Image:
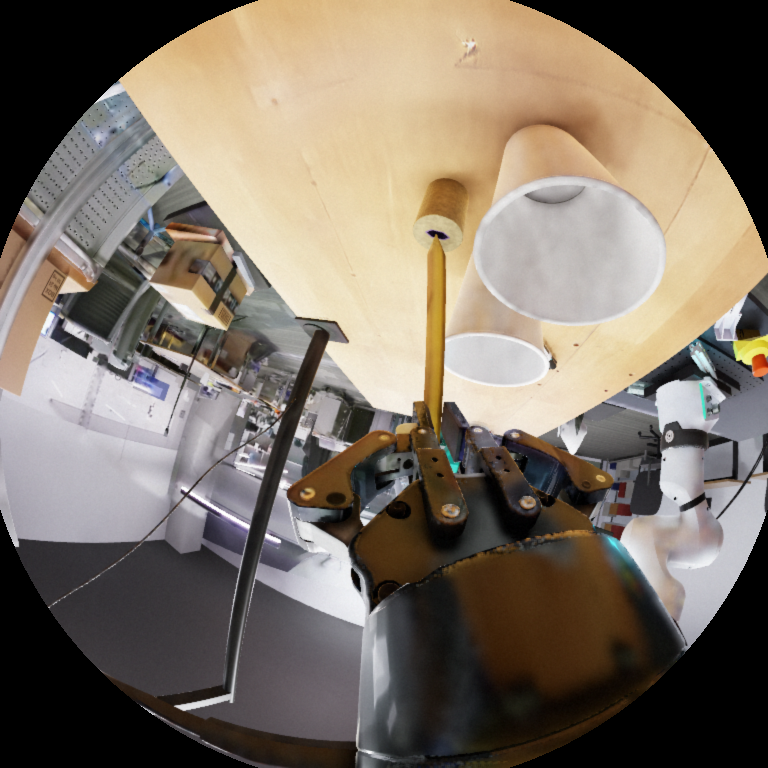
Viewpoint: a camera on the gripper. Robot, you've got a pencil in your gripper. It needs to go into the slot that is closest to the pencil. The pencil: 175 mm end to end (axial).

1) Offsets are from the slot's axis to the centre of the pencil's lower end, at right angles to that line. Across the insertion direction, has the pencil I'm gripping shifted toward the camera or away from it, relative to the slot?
It has shifted toward the camera.

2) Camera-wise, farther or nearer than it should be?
Nearer

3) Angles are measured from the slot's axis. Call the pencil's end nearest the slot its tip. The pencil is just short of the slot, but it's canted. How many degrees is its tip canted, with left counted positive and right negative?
+13°

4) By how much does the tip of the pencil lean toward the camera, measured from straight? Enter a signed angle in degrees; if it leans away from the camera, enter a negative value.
22°

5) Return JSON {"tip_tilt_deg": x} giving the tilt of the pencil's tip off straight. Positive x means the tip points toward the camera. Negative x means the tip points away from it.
{"tip_tilt_deg": 22}
